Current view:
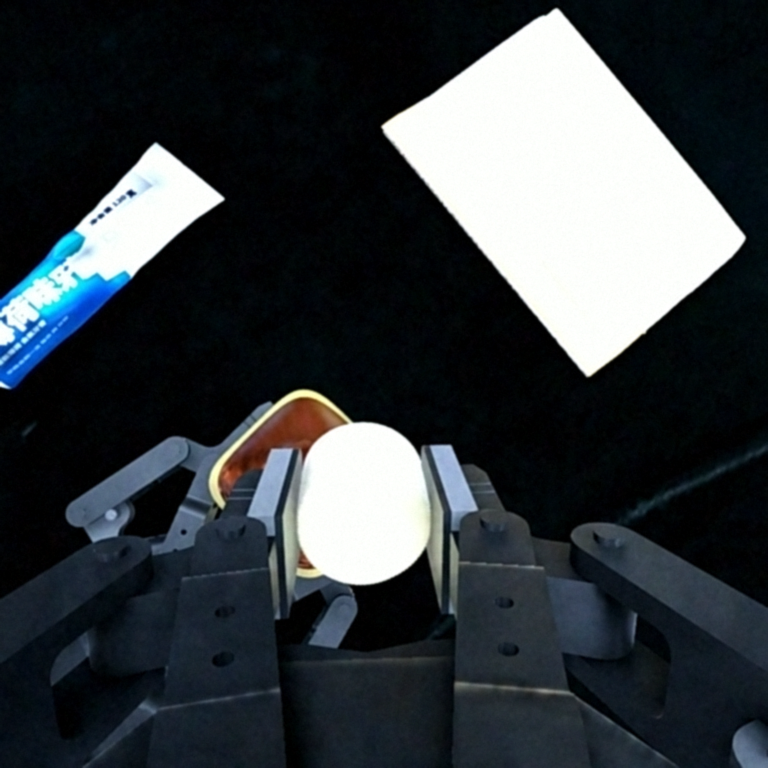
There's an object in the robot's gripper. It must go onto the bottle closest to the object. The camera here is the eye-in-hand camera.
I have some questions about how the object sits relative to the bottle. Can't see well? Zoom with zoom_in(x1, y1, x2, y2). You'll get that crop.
zoom_in(210, 370, 470, 630)
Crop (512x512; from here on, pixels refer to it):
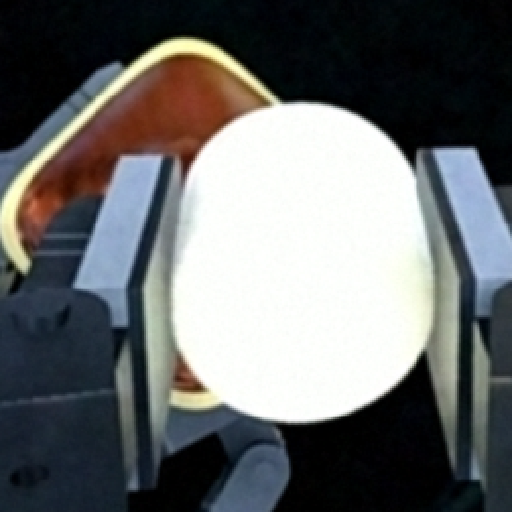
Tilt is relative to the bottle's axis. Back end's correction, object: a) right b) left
a
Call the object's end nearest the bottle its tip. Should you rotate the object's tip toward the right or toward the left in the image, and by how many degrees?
Toward the left, 4.3°
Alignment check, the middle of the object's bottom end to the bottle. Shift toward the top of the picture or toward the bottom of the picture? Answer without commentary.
Down
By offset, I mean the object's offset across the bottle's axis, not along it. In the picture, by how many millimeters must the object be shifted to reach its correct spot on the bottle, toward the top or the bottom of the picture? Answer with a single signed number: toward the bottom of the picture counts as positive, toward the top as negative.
+0.7 mm
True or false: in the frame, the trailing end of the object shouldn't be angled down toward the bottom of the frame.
True
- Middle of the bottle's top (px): (189, 218)
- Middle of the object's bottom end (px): (302, 213)
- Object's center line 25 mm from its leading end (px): (304, 309)
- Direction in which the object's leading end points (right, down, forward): [-0.04, -0.28, 0.96]
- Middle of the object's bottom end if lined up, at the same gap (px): (190, 219)
